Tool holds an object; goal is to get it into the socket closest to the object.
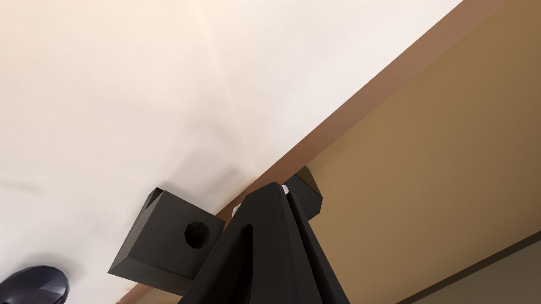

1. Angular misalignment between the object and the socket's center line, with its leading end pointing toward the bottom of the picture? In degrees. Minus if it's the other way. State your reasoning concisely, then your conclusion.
Leading end at [236, 216]
20 mm back along its center line: [270, 196]
If it were straight, that would be at [271, 194]
The difference has a component of 1.3 px toward the bottom of the picture
At about 3.0 px/mm, that's 1.3 / 3.0 = 0.4 mm
Its tail end leans asin(0.4 / 20) = 1° that way, so its leading end points toward the top of the picture
Answer: -1

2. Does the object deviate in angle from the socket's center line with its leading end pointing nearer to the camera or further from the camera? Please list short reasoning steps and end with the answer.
If it were straight, the object would be seen about 42° from end-on
It's seen about 40° from end-on
Its tail end leans 42 - 40 = 2° nearer to the camera, so its leading end points further from the camera
Answer: Further

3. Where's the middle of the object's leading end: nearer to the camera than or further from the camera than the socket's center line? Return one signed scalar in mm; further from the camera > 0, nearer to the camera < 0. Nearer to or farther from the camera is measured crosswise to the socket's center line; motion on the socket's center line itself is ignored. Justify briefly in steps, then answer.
Leading end at [236, 216], socket at [197, 234]
Gap along the axis ≈ 16.1 mm
Pushed straight in, it lands at [213, 230]
Its miss has a component of 16.0 px further from the camera
Scale that way ≈ 2.19 px/mm
Offset = 16.0 / 2.19 = 7.3 mm
Answer: 7.3
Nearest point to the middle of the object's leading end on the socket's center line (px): [220, 220]
